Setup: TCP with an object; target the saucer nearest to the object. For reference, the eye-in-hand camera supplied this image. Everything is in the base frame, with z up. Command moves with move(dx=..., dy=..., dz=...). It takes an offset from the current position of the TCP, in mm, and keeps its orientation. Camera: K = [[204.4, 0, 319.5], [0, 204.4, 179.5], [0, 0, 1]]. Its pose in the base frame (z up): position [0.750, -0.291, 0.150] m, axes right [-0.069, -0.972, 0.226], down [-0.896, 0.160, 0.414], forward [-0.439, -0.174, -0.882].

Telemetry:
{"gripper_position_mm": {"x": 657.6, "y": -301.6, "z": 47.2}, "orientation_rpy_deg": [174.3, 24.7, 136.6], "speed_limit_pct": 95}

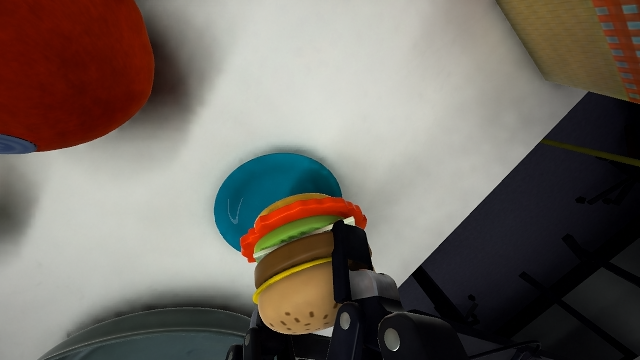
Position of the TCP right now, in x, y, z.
{"x": 657.6, "y": -301.6, "z": 47.2}
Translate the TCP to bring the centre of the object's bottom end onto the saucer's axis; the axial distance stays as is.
move(dx=-5.2, dy=11.0, dz=0.0)
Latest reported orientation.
[174.3, 24.7, 136.6]
